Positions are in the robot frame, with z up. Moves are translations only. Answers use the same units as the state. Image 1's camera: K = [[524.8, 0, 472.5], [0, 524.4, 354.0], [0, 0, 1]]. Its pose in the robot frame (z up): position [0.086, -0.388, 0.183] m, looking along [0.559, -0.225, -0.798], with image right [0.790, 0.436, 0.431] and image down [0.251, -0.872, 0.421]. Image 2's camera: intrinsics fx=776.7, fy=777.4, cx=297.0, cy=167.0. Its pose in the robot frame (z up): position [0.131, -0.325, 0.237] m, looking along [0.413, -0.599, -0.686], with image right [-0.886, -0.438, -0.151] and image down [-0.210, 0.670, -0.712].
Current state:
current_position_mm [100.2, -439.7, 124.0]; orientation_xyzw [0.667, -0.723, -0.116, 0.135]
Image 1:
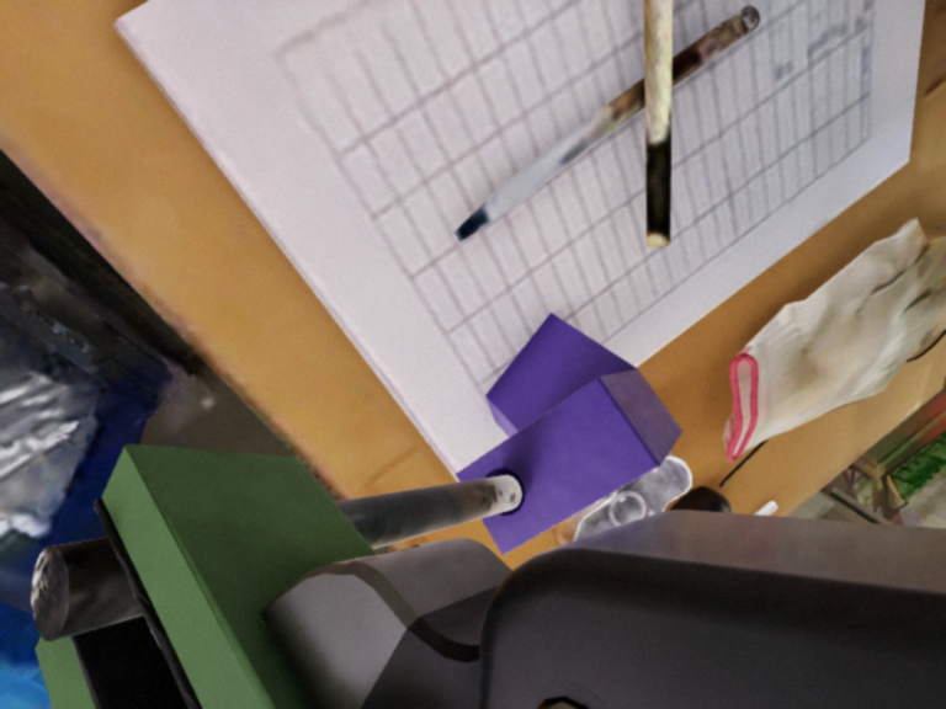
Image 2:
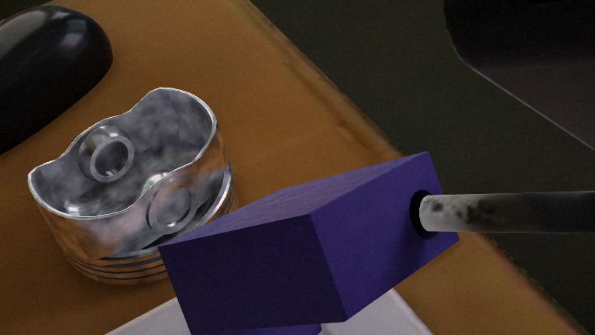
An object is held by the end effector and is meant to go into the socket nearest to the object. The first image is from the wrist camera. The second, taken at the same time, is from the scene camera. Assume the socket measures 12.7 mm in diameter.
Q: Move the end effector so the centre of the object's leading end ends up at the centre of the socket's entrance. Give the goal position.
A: [101.8, -441.5, 121.1]
